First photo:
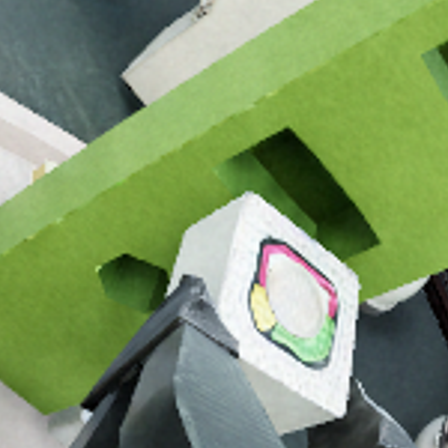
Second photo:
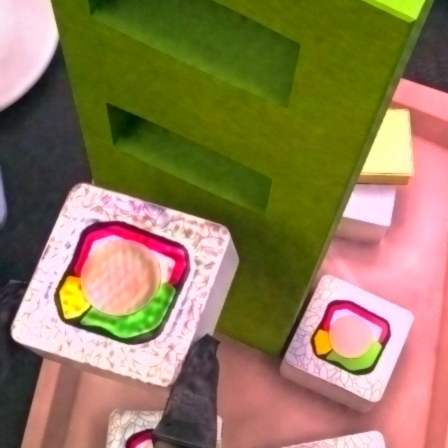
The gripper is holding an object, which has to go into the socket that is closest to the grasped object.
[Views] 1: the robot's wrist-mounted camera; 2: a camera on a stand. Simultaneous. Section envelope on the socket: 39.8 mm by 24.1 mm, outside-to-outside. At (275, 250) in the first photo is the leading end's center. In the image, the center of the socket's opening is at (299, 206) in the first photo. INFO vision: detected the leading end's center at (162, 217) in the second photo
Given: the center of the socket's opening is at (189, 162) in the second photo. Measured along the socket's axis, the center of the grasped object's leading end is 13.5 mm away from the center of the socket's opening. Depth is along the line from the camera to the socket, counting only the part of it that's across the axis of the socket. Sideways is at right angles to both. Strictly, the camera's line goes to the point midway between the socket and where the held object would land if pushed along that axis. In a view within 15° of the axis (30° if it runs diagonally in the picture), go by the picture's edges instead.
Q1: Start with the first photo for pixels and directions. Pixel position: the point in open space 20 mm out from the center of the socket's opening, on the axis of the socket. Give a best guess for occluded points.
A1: (288, 264)

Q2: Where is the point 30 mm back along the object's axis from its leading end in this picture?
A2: (253, 363)

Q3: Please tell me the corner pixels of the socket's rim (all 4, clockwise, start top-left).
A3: (208, 169), (291, 124), (385, 242), (305, 276)

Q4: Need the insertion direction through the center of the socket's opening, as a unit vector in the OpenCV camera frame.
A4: [0.18, -0.63, 0.75]

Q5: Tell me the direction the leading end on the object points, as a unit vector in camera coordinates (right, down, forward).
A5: [0.18, -0.73, 0.66]

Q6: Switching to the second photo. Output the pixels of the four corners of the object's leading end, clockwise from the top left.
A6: (76, 178), (231, 227), (240, 253), (98, 208)

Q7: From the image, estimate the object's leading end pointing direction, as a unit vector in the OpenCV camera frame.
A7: [0.29, -0.91, 0.28]

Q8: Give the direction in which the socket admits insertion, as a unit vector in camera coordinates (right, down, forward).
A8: [0.37, -0.85, 0.37]

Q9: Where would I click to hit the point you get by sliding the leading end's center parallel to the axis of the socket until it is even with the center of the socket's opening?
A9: (188, 169)

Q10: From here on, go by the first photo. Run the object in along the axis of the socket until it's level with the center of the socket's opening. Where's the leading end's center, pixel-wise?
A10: (283, 213)

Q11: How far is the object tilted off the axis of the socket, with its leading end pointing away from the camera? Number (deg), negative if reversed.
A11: -7.6

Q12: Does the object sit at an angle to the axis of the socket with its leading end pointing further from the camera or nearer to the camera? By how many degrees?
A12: Nearer, 7.6°

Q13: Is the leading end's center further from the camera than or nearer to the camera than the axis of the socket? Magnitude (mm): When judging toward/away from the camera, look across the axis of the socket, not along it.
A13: Further, 3.0 mm

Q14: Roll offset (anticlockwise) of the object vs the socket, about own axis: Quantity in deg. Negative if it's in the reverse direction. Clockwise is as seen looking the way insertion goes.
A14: +7.1

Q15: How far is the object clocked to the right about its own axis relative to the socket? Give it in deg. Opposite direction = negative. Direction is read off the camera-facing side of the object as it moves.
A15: -7.1

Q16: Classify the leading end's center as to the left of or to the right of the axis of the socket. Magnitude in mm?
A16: Left, 3.4 mm
